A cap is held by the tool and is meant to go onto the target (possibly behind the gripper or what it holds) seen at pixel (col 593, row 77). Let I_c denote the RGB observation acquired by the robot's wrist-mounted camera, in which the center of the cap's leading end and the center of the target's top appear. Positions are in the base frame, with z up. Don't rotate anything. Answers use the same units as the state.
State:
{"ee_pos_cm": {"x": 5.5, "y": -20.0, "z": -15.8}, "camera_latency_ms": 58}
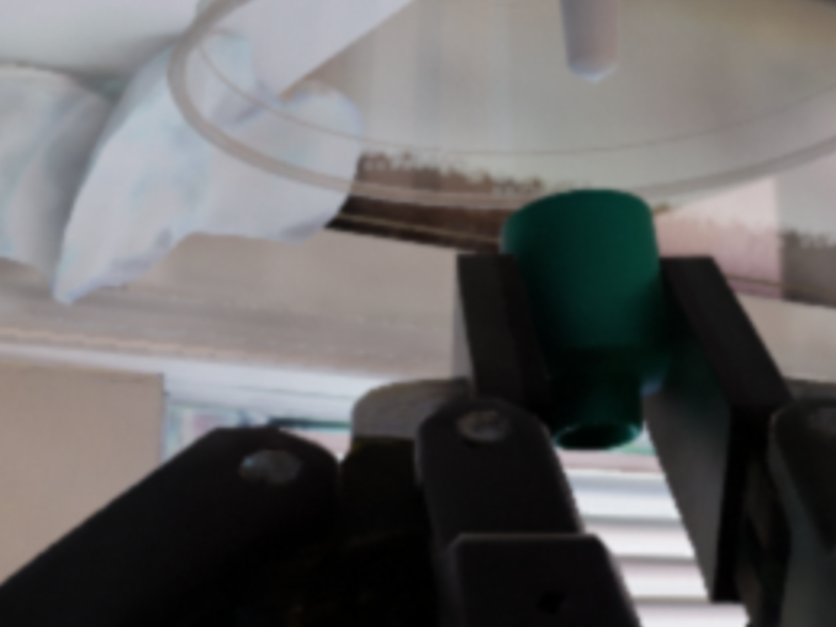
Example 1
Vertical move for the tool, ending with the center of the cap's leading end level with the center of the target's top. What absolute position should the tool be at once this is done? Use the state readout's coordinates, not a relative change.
{"x": 5.5, "y": -20.0, "z": -17.4}
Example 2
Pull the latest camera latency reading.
58 ms
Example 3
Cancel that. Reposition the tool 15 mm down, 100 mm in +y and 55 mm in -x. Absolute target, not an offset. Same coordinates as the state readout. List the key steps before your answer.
Now at {"x": 5.5, "y": -20.0, "z": -15.8}
Move by {"x": -5.5, "y": 10.0, "z": -1.5}
x: 5.5 - 5.5 = 0.0
y: -20.0 + 10.0 = -10.0
z: -15.8 - 1.5 = -17.3
Answer: {"x": 0.0, "y": -10.0, "z": -17.3}
